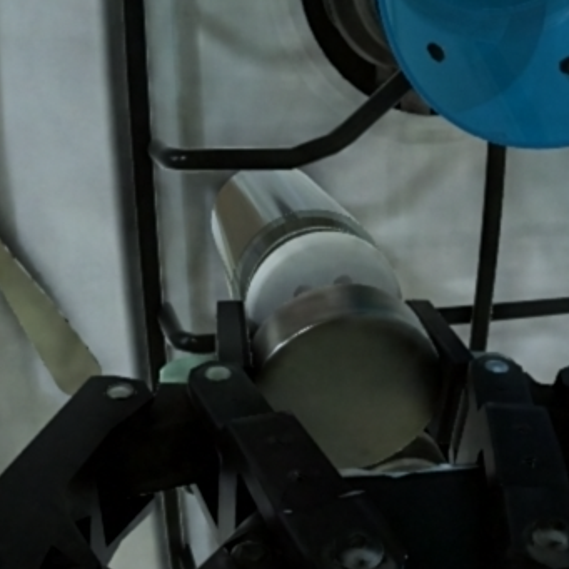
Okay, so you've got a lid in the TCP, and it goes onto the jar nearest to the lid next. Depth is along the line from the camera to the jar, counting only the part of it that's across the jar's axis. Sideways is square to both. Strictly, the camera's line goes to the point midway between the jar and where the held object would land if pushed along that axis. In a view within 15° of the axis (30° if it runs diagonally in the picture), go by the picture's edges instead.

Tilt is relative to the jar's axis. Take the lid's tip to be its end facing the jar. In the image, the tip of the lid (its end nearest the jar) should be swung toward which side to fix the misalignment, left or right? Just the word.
left

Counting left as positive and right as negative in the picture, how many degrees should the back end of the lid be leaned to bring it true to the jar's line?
-6°

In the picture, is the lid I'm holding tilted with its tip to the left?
No

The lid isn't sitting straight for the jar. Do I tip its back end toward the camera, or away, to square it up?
Toward

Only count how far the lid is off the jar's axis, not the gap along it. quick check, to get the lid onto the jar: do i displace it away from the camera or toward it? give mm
toward the camera, 7 mm

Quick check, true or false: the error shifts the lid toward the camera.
False

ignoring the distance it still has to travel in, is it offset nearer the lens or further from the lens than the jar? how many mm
further from the lens, 7 mm

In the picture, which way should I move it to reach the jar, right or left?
right

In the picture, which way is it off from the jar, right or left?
left

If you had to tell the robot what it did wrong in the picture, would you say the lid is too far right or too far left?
I'd say it's too far left.
